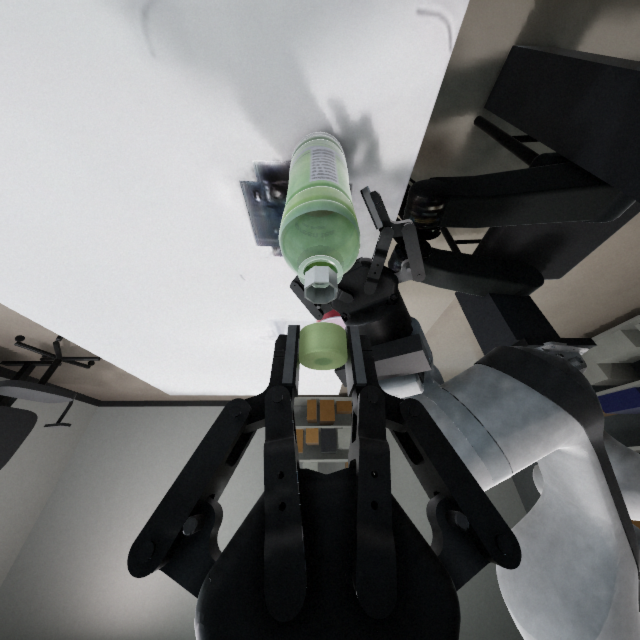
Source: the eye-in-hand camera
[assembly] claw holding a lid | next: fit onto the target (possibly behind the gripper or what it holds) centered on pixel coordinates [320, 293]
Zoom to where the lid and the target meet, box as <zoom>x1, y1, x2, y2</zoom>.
<zoom>240, 260, 380, 400</zoom>
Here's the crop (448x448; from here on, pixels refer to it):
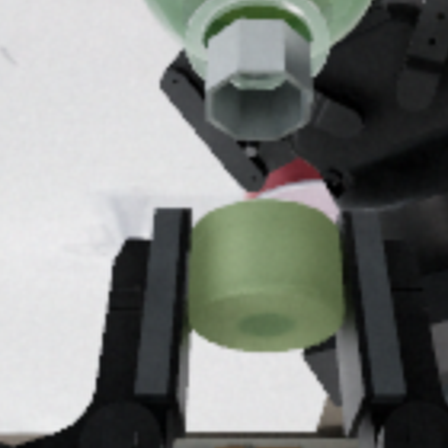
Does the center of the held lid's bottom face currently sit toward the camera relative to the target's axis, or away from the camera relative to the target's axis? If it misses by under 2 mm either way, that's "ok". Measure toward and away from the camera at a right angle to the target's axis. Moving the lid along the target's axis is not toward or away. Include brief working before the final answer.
Leading end at (264, 239), target at (258, 107)
Gap along the axis ≈ 28.6 mm
Pushed straight on, it lands at (262, 127)
Its miss has a component of 20.5 px away from the camera
Scale that way ≈ 3.06 px/mm
Offset = 20.5 / 3.06 = 6.7 mm
=> Away
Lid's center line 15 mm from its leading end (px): (265, 310)
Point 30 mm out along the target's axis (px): (260, 228)
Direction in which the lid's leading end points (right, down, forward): [0.00, -0.82, 0.57]
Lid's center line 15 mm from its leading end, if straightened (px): (266, 310)
